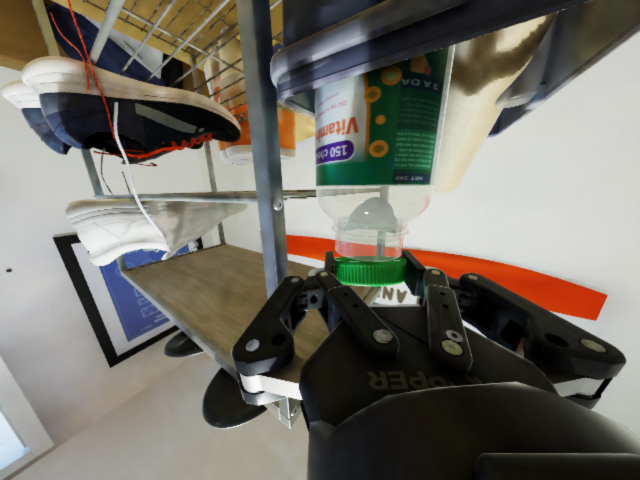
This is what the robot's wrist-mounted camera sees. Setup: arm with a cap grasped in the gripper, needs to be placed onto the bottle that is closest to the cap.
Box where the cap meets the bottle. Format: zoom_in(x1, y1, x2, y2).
zoom_in(300, 190, 430, 320)
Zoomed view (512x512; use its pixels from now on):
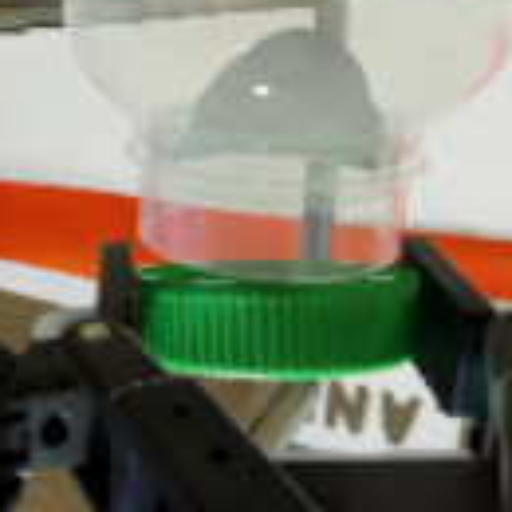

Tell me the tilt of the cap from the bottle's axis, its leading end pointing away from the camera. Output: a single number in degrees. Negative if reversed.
+16
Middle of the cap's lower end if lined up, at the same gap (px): (262, 279)
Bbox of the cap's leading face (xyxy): [121, 259, 417, 283]

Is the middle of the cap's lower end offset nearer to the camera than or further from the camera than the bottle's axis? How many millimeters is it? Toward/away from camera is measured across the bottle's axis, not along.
Can't tell exactly from this view: somewhere between 1.0 mm nearer and 10.0 mm further. I'd look again from closer, or from another side.
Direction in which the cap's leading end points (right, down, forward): [-0.02, -1.00, 0.02]

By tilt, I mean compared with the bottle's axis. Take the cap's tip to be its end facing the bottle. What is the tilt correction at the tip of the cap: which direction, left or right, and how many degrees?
Right, 5°

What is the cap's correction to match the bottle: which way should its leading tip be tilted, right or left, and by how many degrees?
Right, 5 degrees
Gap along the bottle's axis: 9.2 mm
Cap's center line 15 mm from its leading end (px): (264, 341)
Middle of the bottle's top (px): (264, 236)
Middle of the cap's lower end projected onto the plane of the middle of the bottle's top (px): (264, 227)
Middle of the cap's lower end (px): (262, 269)
